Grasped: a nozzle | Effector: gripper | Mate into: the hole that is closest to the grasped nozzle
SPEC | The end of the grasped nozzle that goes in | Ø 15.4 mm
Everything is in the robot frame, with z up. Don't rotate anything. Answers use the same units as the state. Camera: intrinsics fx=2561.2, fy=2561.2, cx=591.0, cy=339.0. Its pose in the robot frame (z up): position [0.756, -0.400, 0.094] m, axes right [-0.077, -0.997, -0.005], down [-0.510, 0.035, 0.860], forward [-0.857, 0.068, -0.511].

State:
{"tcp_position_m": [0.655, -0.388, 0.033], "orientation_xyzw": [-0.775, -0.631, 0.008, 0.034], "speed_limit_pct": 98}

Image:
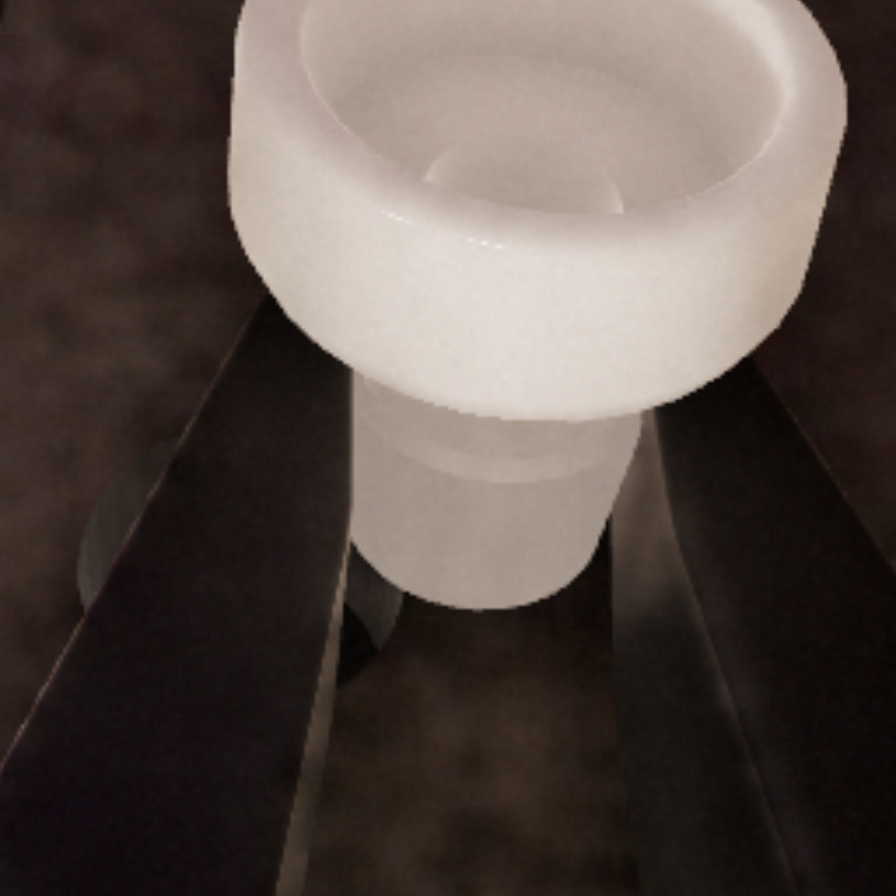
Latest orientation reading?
[-0.775, -0.631, 0.008, 0.034]
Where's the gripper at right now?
[0.655, -0.388, 0.033]
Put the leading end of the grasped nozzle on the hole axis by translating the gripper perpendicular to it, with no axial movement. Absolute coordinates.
[0.657, -0.377, 0.031]
